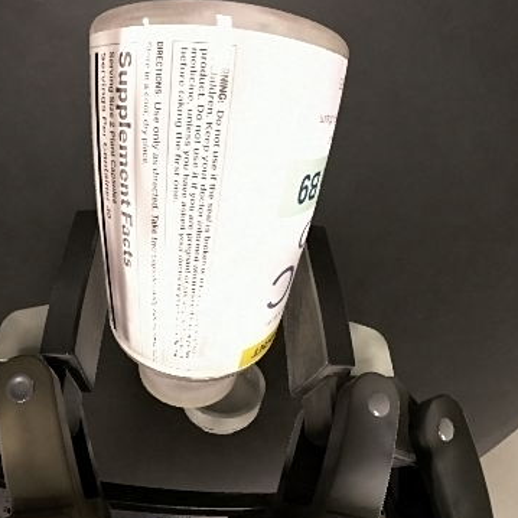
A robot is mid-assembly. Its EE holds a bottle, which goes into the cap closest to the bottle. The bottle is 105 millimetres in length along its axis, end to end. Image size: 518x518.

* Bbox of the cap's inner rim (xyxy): [186, 354, 260, 413]
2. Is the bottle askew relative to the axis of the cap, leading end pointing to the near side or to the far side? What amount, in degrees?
0.8° to the far side
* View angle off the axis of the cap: 36.9°
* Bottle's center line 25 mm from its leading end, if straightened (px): (187, 313)
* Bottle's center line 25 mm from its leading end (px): (193, 314)
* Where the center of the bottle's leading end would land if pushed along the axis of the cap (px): (188, 415)
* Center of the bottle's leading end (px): (188, 365)
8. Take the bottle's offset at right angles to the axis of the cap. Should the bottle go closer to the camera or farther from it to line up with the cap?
Farther
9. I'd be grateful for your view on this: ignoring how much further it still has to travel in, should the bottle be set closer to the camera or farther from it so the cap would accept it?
farther
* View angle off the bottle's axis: 38.3°
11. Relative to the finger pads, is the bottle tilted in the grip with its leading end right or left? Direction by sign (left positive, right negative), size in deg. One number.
-0.6
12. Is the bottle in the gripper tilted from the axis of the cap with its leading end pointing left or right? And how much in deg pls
3.7° left
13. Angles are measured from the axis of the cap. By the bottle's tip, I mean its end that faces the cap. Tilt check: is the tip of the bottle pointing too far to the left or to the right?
left
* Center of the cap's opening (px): (223, 382)
